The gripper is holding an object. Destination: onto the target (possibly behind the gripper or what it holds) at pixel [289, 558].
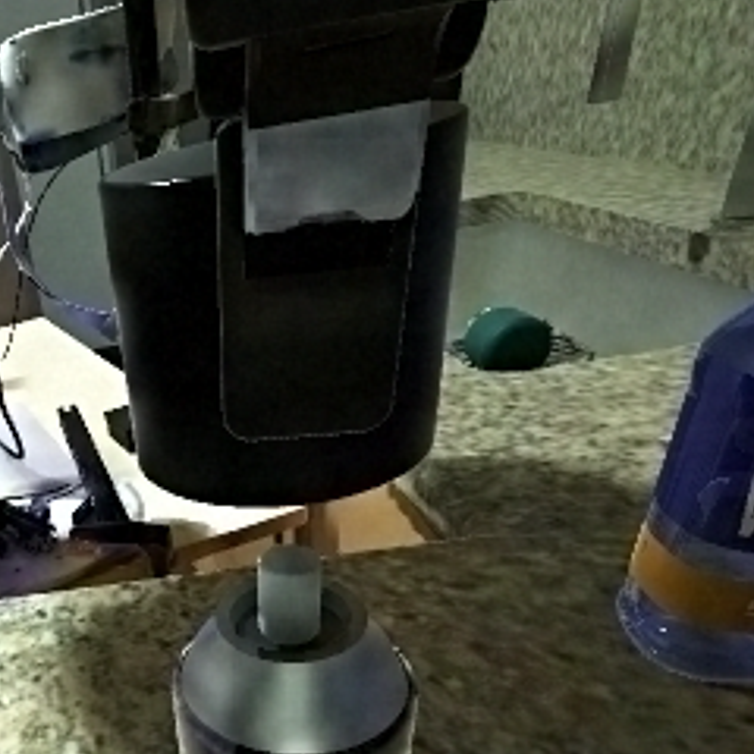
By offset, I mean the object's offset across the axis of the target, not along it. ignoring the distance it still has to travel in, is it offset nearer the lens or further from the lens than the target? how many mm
further from the lens, 4.8 mm
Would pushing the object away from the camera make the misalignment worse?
Yes
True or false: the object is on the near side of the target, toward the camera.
False
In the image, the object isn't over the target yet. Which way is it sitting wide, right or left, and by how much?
Left, 2.2 mm
